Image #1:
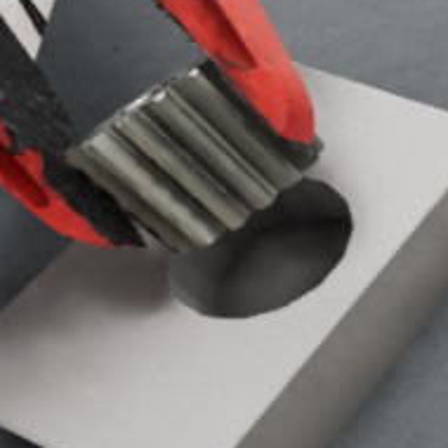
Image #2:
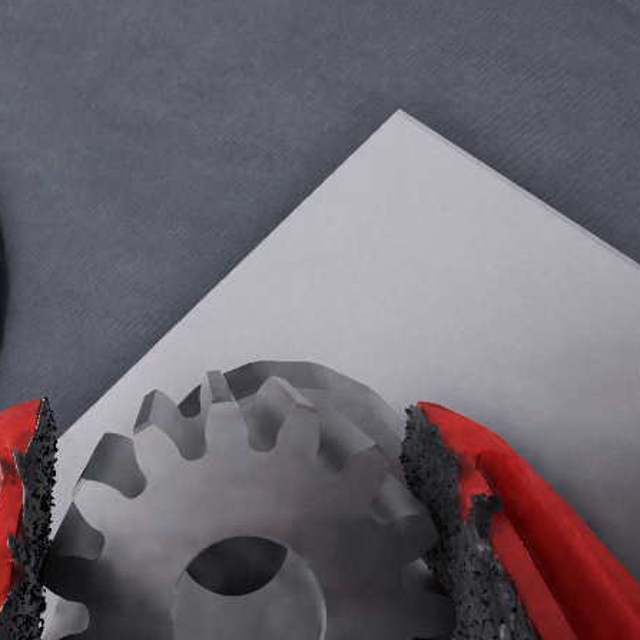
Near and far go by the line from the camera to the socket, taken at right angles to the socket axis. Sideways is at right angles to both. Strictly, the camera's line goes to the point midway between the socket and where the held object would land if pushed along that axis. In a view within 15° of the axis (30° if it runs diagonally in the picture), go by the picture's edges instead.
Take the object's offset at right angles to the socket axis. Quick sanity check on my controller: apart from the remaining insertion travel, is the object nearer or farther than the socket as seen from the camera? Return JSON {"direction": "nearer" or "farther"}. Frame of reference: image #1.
{"direction": "farther"}
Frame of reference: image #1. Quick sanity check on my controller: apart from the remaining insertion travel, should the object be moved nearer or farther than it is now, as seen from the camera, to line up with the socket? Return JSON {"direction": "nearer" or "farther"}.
{"direction": "nearer"}
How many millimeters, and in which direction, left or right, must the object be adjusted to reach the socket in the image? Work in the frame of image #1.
6.0 mm, left
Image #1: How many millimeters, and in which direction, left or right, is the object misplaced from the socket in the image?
6.0 mm, right
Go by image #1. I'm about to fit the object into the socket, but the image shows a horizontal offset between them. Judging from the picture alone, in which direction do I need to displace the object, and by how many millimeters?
Left, 6.0 mm.
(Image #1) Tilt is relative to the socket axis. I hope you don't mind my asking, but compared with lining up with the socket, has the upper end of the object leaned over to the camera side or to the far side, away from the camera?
Far side
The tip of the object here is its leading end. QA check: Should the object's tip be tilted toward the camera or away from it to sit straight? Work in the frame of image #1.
The tip should be tilted 27° away from the camera.
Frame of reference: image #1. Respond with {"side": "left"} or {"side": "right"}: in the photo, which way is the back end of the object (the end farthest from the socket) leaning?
{"side": "left"}
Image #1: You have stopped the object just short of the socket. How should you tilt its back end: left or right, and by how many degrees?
Right, 4°
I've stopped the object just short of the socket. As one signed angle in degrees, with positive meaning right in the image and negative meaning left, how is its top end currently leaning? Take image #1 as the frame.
-4°
